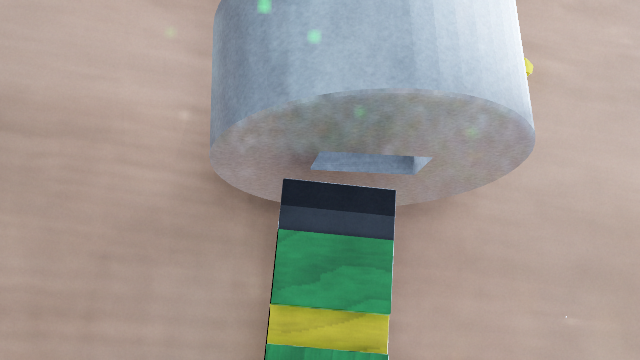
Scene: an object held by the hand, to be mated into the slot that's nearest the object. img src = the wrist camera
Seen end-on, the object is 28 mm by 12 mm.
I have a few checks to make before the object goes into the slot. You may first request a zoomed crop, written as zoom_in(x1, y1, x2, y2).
zoom_in(160, 50, 470, 360)
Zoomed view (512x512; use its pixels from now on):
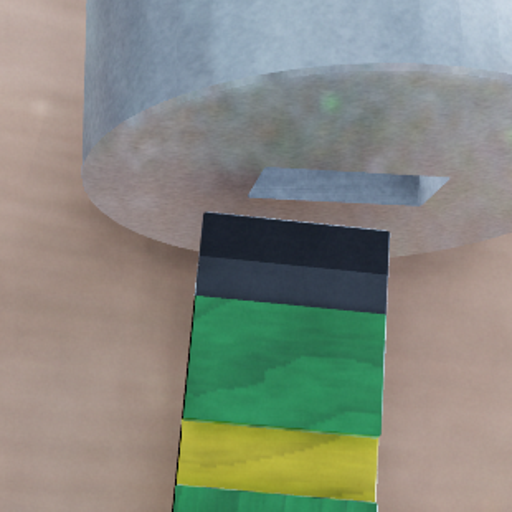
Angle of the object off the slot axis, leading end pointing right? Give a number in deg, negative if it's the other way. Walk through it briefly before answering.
Leading end at [293, 232]
30 mm back along its center line: [278, 429]
If it were straight, that would be at [300, 430]
The difference has a component of 22.5 px left
At about 6.93 px/mm, that's 22.5 / 6.93 = 3.2 mm
Its tail end leans asin(3.2 / 30) = 6° that way, so its leading end points right
Final answer: 6
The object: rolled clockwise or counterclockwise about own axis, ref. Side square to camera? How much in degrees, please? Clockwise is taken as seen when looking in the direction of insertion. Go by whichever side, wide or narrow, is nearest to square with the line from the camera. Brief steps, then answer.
Across its leading end, its midline runs from [202, 223] to [383, 242]
Square to the camera, that would run from [202, 225] to [384, 239]
So it's rolled about 5° clockwise
Final answer: Clockwise, 5°
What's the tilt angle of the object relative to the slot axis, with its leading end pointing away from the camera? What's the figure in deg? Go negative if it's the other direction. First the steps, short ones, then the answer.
If it were straight, the object would be seen about 72° from end-on
It's seen about 71° from end-on
Its tail end leans 72 - 71 = 1° closer to the camera, so its leading end points farther from the camera
Final answer: 1
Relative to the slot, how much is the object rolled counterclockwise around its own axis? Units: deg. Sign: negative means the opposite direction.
8
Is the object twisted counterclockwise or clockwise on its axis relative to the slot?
Counterclockwise
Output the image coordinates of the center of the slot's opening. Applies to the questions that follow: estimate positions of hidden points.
[347, 187]
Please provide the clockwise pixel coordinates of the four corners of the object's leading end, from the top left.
[203, 210], [390, 229], [376, 253], [201, 235]
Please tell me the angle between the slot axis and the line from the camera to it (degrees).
70°
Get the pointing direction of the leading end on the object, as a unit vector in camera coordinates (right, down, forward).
[0.08, -0.94, 0.33]
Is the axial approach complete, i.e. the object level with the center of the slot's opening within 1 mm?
No
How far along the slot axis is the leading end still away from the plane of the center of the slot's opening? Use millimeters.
7.1 mm
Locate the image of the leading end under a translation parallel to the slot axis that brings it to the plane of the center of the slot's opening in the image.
[291, 189]
